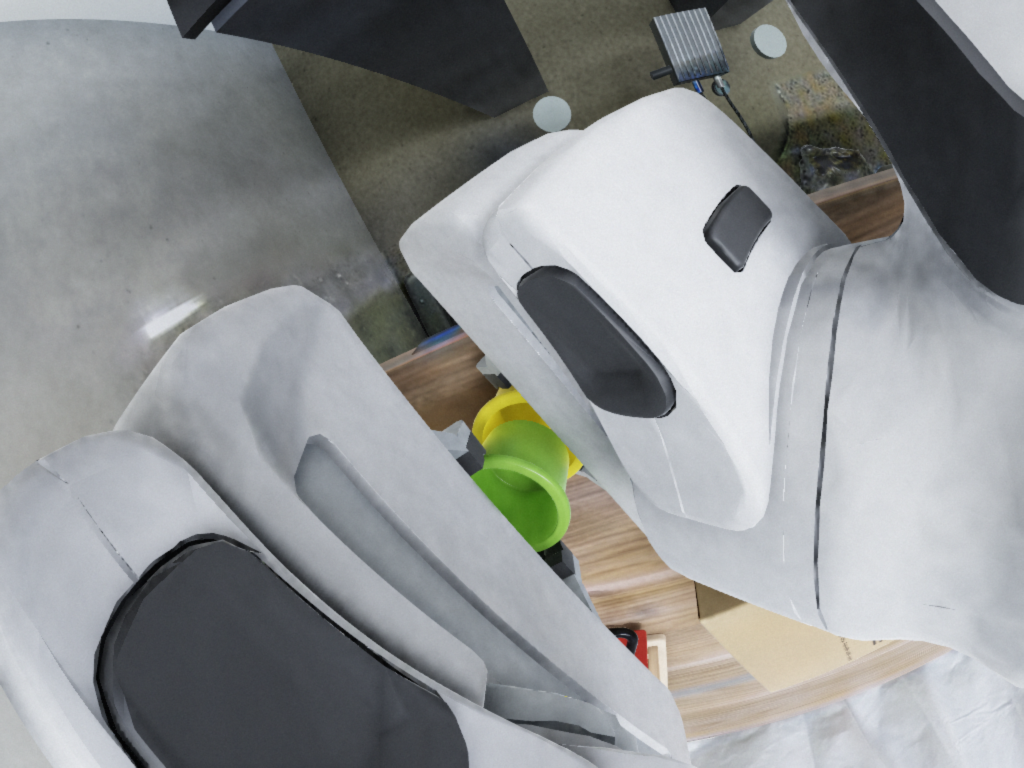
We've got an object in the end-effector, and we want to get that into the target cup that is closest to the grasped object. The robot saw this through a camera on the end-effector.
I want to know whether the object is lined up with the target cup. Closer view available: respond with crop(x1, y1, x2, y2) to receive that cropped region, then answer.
crop(440, 370, 620, 550)
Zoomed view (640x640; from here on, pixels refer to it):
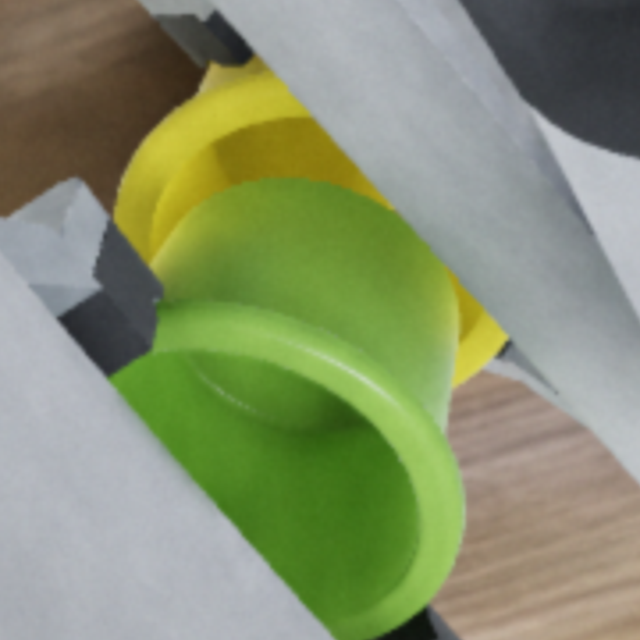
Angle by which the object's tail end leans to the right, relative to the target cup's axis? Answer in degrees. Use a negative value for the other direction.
-7
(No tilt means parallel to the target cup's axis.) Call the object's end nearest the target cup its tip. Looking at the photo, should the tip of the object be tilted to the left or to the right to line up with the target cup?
To the left.
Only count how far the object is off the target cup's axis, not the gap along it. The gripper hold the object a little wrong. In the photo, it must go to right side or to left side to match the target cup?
Right side
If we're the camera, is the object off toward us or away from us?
away from us
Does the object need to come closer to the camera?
Yes.
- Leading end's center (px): (306, 308)
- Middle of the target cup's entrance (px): (320, 265)
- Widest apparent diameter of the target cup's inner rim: 344 px
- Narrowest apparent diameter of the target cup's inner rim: 273 px
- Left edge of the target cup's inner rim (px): (149, 233)
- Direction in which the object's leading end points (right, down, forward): [0.25, -0.44, 0.87]
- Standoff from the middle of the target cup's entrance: 4.4 mm
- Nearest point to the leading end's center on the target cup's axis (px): (316, 285)
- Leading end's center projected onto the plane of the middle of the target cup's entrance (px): (310, 287)
